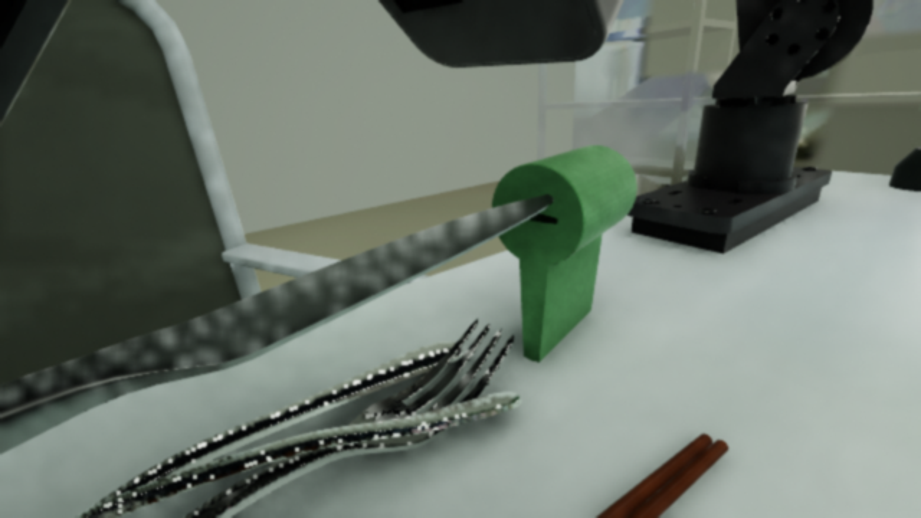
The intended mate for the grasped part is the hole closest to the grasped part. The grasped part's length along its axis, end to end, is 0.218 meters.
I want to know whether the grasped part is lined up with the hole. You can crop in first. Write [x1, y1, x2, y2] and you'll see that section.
[400, 50, 730, 380]
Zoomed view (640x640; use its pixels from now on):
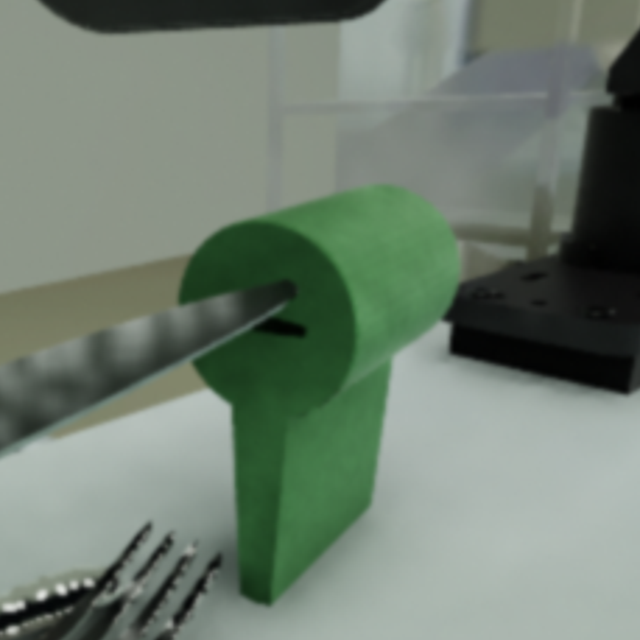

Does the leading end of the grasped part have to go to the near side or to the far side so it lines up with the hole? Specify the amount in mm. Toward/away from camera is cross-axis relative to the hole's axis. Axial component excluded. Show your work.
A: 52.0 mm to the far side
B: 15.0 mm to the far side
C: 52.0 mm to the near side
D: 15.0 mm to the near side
Leading end at [291, 282], hole at [260, 323]
Gap along the axis ≈ 10.3 mm
Pushed straight in, it lands at [320, 269]
Its miss has a component of 77.5 px to the near side
Scale that way ≈ 5.18 px/mm
Offset = 77.5 / 5.18 = 15.0 mm
Answer: B

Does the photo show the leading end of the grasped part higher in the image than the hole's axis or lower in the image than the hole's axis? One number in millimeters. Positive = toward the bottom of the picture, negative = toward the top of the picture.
-4.1

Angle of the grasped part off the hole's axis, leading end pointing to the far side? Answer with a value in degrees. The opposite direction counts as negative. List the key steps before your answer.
Leading end at [291, 282]
50 mm back along its center line: [69, 377]
If it were straight, that would be at [78, 374]
The difference has a component of 9.0 px to the far side
At about 6.14 px/mm, that's 9.0 / 6.14 = 1.5 mm
Its rear end leans asin(1.5 / 50) = 2° that way, so its leading end points to the near side
Answer: -2

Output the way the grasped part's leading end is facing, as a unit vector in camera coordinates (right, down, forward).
[0.65, -0.32, 0.69]

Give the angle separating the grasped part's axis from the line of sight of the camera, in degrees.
32 degrees

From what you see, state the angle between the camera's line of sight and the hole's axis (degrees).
33 degrees

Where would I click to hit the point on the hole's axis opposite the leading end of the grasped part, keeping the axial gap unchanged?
[229, 338]
